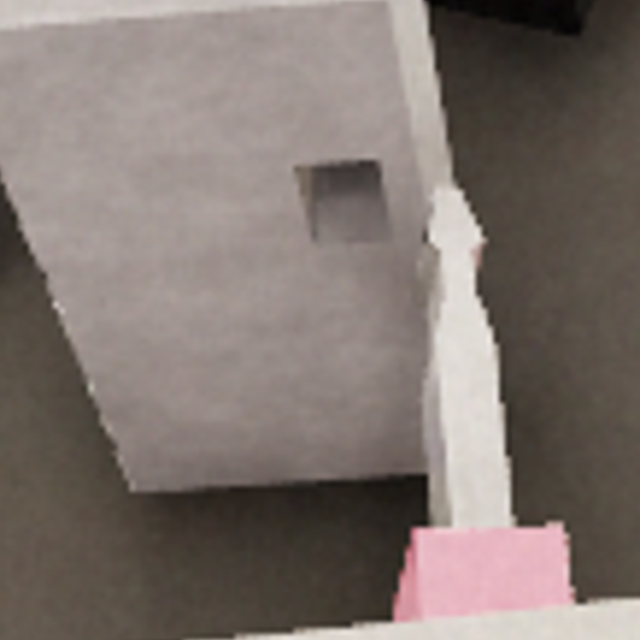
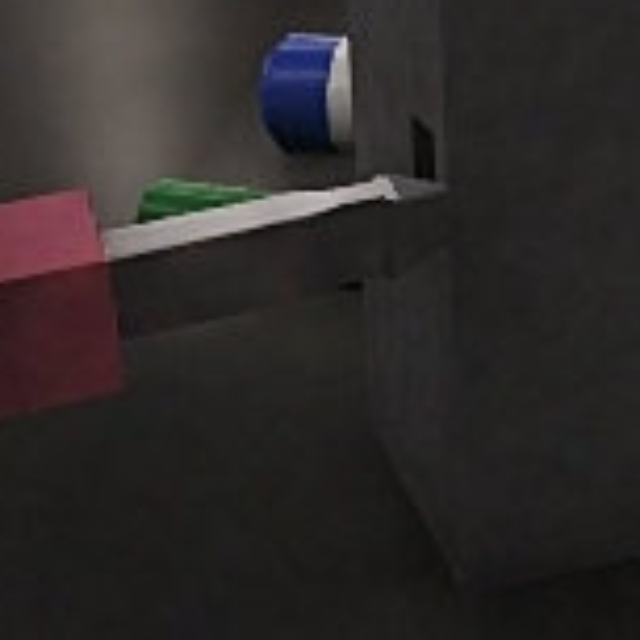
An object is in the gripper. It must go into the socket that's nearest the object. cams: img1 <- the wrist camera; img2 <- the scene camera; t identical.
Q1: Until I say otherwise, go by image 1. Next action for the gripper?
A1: Swing the object's tail end 3 degrees to the left, pivoting on its leading end. Turn it 13 degrees anticlockwise, as seen from its tail end. Move the object 8.5 mm to the left. Then slide it straight in.
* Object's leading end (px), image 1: [442, 207]
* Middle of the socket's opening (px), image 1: [345, 203]
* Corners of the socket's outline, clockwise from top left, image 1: [293, 165], [378, 159], [394, 240], [313, 246]
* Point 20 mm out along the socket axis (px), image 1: [345, 401]
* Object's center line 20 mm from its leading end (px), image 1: [460, 406]
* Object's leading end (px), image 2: [447, 213]
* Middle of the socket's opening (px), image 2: [424, 176]
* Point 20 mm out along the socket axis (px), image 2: [243, 205]
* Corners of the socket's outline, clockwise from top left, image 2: [411, 112], [433, 133], [438, 241], [416, 215]
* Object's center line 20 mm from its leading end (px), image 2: [258, 254]
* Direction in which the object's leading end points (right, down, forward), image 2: [0.96, -0.18, 0.23]
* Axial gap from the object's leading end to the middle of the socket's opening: 0.5 mm
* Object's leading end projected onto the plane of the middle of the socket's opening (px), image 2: [452, 213]
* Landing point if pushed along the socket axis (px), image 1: [441, 202]
